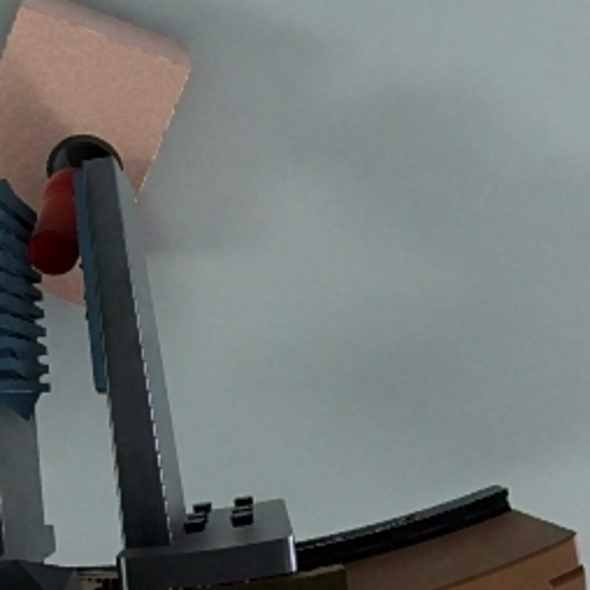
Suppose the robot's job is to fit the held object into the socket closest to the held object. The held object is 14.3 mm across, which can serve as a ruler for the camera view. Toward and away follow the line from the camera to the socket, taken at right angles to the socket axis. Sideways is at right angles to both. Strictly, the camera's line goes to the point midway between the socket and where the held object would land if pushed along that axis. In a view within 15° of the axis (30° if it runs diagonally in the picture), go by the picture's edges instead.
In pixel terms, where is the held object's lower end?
(74, 194)
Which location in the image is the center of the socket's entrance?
(84, 171)
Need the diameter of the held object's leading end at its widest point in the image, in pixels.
60 px
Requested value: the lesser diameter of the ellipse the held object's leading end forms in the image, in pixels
53 px
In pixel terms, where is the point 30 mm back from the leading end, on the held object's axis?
(54, 249)
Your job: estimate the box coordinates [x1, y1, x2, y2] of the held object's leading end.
[45, 166, 104, 221]
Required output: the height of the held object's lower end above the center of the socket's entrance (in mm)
8.0 mm
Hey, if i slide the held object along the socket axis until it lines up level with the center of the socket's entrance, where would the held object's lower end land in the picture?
(79, 183)
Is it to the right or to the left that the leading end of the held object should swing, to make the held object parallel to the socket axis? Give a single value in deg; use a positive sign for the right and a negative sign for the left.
1.4
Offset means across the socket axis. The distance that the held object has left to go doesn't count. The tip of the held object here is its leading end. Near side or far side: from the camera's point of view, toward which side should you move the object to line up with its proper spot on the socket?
Near side
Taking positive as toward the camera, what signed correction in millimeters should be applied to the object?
+3.6 mm
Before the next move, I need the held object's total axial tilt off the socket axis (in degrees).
1.5 degrees
